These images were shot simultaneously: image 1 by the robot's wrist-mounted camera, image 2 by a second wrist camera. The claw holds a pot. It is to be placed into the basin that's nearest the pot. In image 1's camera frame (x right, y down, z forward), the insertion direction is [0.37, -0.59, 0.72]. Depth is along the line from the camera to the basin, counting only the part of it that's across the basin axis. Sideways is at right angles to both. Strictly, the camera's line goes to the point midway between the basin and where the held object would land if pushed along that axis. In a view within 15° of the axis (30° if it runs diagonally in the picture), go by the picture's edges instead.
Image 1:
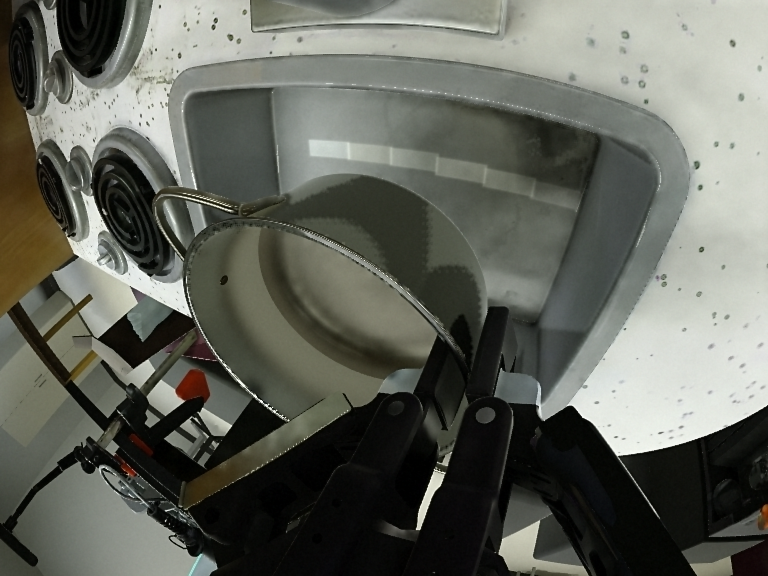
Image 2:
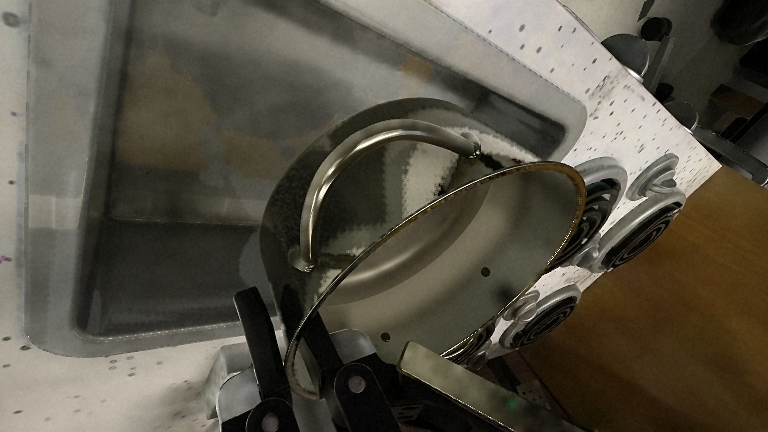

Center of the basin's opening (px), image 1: (365, 258)
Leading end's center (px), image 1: (371, 279)
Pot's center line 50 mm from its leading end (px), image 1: (321, 351)
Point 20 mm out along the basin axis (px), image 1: (347, 282)
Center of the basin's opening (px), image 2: (371, 216)
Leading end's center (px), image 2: (376, 201)
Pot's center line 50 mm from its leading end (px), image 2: (433, 279)
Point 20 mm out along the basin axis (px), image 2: (390, 244)
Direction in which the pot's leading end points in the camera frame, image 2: [-0.48, -0.65, 0.59]
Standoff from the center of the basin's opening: 1 mm
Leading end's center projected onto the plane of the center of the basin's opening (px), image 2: (374, 200)
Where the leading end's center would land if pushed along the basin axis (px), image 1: (372, 278)
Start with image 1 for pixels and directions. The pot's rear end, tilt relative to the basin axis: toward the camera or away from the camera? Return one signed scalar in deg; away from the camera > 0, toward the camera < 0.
1
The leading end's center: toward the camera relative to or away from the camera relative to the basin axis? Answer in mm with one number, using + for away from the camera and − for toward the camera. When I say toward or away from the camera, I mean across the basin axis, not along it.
7
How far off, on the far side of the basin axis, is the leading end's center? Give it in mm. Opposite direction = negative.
7
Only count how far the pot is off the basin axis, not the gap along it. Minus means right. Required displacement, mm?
8 mm
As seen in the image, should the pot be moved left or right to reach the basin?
Left
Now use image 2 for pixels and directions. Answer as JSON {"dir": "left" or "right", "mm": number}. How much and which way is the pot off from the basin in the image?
{"dir": "right", "mm": 6}
